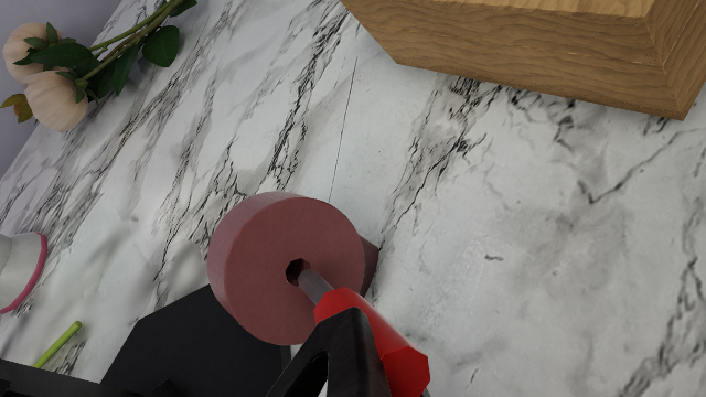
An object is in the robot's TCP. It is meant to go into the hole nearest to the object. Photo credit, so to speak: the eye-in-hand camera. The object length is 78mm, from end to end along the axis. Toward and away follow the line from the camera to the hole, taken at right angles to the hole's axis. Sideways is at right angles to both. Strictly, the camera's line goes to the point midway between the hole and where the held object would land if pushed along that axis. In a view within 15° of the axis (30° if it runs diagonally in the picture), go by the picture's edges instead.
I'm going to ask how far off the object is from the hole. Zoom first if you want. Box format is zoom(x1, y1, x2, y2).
zoom(230, 190, 350, 310)
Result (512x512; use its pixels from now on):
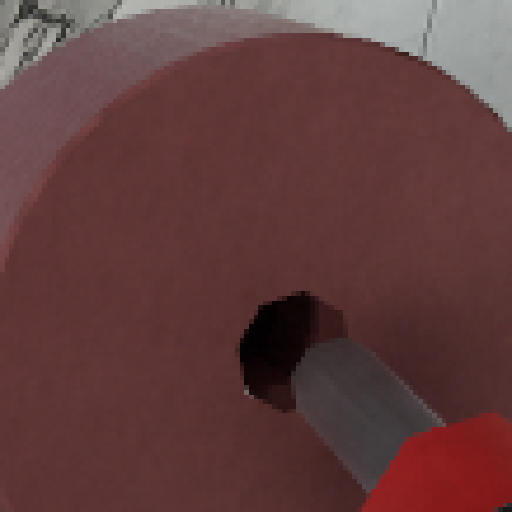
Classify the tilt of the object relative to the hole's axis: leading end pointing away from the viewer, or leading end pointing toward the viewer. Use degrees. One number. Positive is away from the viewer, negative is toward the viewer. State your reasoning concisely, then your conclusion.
Leading end at [318, 362]
30 mm back along its center line: [437, 491]
If it were straight, that would be at [477, 453]
The difference has a component of 14.6 px toward the viewer
At about 12.29 px/mm, that's 14.6 / 12.29 = 1.2 mm
Its back end leans asin(1.2 / 30) = 2° that way, so its leading end points away from the viewer
=> 2
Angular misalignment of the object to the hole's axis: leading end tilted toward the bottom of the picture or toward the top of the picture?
up
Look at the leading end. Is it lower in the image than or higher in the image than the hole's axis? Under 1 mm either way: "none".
none
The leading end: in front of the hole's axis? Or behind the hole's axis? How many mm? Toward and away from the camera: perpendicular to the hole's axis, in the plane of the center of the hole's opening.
in front, 0.5 mm
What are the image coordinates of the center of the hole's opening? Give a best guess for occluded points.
[294, 352]
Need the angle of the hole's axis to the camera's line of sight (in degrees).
25°
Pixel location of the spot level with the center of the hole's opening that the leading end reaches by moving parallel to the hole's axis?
[291, 347]
